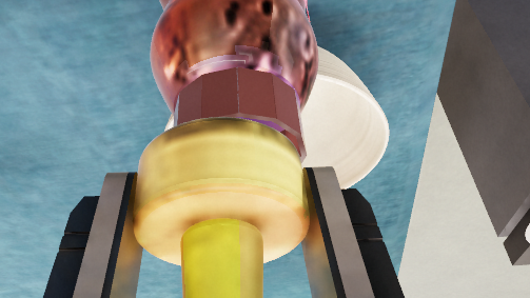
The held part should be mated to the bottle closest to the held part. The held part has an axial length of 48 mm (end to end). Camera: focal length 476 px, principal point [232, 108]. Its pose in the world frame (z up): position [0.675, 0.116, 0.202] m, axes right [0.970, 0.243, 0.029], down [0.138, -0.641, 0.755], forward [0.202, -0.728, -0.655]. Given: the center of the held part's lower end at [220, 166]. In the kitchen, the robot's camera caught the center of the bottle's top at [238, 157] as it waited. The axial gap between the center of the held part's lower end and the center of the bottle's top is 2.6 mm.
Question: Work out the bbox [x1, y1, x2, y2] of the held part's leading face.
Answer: [139, 113, 299, 206]

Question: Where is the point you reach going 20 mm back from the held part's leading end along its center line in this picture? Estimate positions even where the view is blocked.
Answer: [221, 238]

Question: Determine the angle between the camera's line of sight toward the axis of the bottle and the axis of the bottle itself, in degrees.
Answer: 55

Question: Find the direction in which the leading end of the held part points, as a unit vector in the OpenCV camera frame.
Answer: [-0.04, -0.74, 0.67]

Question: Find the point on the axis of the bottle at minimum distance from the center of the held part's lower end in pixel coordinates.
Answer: [239, 165]

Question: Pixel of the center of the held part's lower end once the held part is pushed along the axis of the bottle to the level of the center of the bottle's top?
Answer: [220, 157]

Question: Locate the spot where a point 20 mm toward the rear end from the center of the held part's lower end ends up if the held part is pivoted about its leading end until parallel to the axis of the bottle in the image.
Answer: [221, 239]

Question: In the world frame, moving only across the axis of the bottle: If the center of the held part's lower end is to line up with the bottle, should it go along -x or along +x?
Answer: +x

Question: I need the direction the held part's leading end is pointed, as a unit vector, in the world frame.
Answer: [0.00, -0.02, -1.00]

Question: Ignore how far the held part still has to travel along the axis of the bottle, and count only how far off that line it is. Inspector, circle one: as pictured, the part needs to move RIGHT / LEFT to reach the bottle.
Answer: Right

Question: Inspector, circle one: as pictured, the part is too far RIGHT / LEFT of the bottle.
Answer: Left

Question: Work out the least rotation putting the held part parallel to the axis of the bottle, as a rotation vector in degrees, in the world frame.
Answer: [1, 0, 0]
